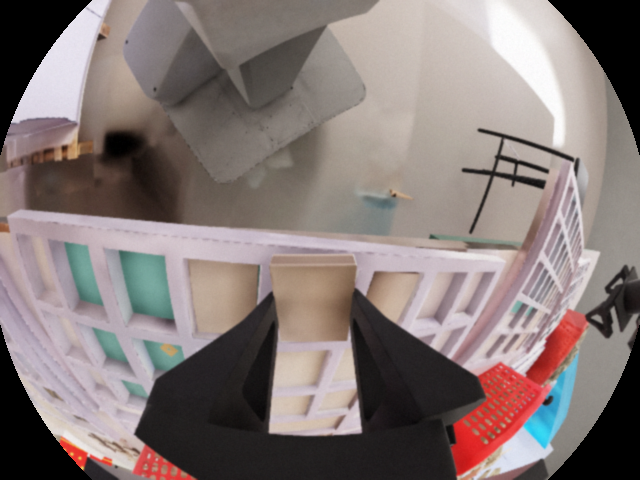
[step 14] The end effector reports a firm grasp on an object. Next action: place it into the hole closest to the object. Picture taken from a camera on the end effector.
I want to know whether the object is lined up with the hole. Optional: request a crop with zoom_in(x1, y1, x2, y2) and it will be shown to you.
zoom_in(210, 170, 430, 390)
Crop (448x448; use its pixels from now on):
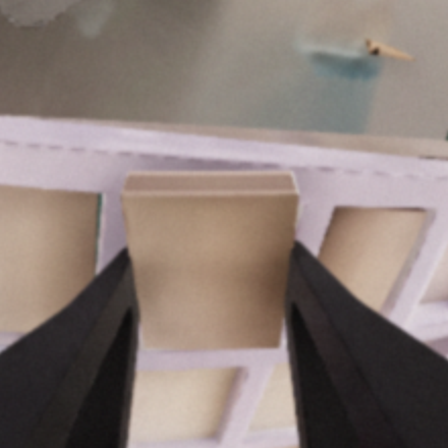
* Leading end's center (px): (211, 258)
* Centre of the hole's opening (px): (215, 285)
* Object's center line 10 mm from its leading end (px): (211, 285)
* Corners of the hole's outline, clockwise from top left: (159, 196), (305, 204), (257, 348), (137, 351)
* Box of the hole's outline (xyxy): [137, 196, 305, 351]
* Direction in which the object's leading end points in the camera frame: [-0.02, -0.46, 0.89]
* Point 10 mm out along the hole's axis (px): (224, 308)
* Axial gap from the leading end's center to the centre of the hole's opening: 0.69 cm
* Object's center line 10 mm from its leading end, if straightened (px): (220, 282)
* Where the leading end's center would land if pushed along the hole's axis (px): (205, 242)
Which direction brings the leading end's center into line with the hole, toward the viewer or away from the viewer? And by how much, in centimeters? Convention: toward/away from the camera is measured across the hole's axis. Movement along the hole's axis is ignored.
Away, 1.60 cm
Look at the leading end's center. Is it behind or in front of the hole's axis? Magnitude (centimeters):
In front, 1.60 cm
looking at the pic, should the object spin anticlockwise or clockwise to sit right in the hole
clockwise
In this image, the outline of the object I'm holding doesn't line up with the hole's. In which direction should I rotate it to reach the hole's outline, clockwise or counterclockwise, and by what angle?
Clockwise, 12°.
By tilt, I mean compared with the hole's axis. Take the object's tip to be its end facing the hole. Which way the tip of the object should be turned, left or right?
It should be turned to the left.
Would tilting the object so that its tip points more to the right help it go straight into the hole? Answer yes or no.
no
